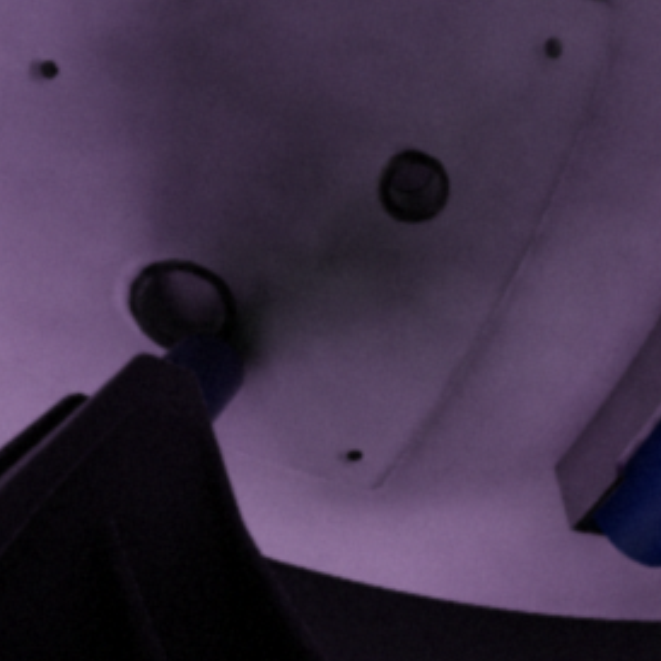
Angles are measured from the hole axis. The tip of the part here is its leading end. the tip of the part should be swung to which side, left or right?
left

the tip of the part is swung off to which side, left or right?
right

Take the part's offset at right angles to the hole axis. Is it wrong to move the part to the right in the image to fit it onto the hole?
Yes

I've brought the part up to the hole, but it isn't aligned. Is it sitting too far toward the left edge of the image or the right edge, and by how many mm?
The right edge, 9.2 mm

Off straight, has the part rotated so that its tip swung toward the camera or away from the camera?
Away from the camera

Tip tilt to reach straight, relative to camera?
8° toward the camera.

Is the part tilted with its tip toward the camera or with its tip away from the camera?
It's tilted 8° with its tip away from the camera.

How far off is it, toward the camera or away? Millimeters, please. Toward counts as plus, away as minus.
-9.1 mm

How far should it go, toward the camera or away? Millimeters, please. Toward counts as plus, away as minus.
+9.1 mm

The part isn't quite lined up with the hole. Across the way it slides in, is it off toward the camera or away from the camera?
away
